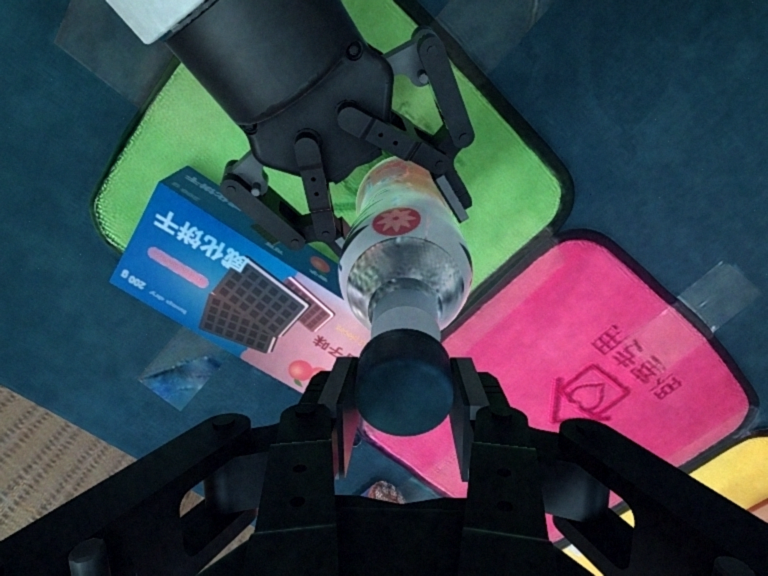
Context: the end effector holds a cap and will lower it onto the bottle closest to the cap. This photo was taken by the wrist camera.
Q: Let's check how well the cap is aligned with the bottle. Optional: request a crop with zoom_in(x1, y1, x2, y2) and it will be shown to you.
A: zoom_in(350, 250, 520, 420)
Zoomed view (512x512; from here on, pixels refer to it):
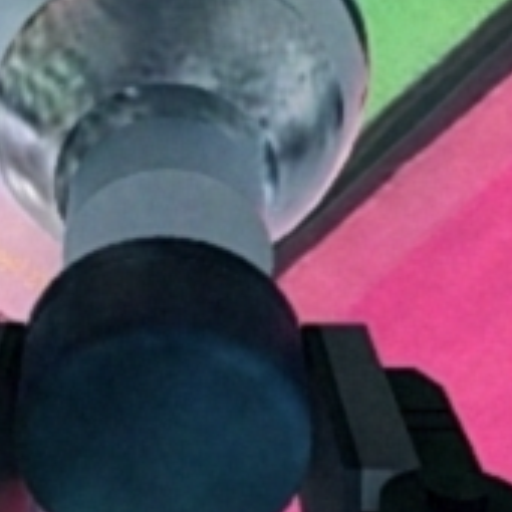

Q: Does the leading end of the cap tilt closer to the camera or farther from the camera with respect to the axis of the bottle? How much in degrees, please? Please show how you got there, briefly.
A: If it were straight, the cap would be seen about 35° from end-on
It's seen about 36° from end-on
Its rear end leans 36 - 35 = 1° farther from the camera, so its leading end points closer to the camera
=> 1 deg closer

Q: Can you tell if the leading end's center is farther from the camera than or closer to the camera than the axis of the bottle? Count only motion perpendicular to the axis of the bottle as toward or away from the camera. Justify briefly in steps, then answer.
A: Leading end at (163, 354), bottle at (167, 262)
Gap along the axis ≈ 22.4 mm
Pushed straight on, it lands at (162, 251)
Its miss has a component of 11.2 px closer to the camera
Scale that way ≈ 6.74 px/mm
Offset = 11.2 / 6.74 = 1.7 mm
=> Closer
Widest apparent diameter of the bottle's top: 210 px
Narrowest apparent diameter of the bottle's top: 180 px
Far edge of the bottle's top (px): (167, 350)
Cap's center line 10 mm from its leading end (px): (162, 409)
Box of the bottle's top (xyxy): [63, 169, 273, 350]
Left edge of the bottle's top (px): (61, 262)
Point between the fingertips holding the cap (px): (162, 428)
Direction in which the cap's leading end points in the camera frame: [0.05, -0.44, 0.90]
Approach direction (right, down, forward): [0.04, -0.43, 0.90]
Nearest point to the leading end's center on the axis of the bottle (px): (168, 366)
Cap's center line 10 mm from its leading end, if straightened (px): (163, 409)
